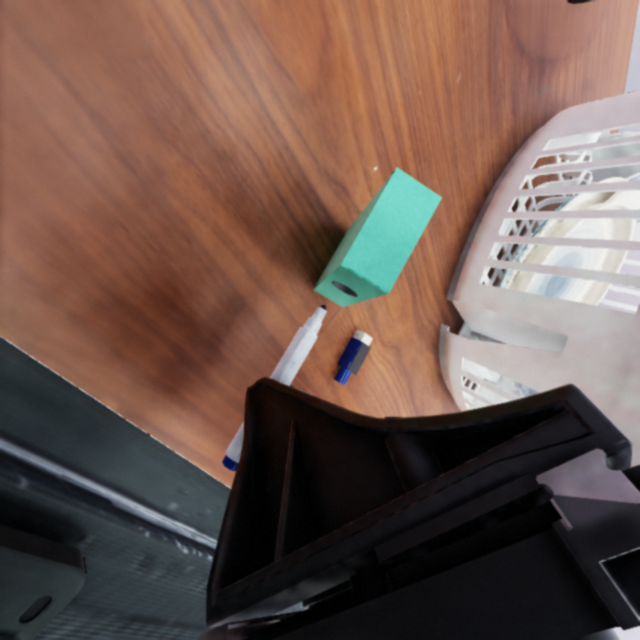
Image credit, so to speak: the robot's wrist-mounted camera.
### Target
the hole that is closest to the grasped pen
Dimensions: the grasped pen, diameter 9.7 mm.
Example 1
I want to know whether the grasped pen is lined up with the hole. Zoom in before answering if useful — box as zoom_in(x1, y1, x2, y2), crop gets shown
zoom_in(260, 240, 400, 380)
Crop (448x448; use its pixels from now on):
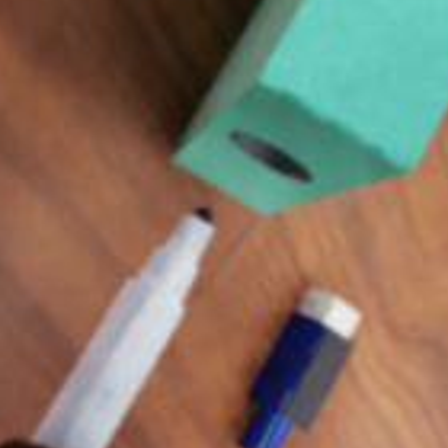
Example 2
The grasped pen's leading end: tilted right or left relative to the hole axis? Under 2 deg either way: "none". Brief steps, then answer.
Leading end at [207, 208]
30 mm back along its center line: [105, 380]
If it were straight, that would be at [107, 382]
The difference has a component of 2.2 px left
At about 6.77 px/mm, that's 2.2 / 6.77 = 0.3 mm
Its rear end leans asin(0.3 / 30) = 1° that way, so its leading end points right
=> none
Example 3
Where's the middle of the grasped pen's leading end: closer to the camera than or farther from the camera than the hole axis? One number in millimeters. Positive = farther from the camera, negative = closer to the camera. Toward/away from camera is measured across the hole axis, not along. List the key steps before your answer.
Leading end at [207, 208], hole at [271, 157]
Gap along the axis ≈ 10.8 mm
Pushed straight in, it lands at [242, 148]
Its miss has a component of 6.2 px farther from the camera
Scale that way ≈ 1.41 px/mm
Offset = 6.2 / 1.41 = 4.4 mm
=> +4.4
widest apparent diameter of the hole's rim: 84 px
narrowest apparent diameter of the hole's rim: 18 px
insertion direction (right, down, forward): [0.50, -0.86, 0.10]
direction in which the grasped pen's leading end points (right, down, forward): [0.50, -0.85, 0.16]
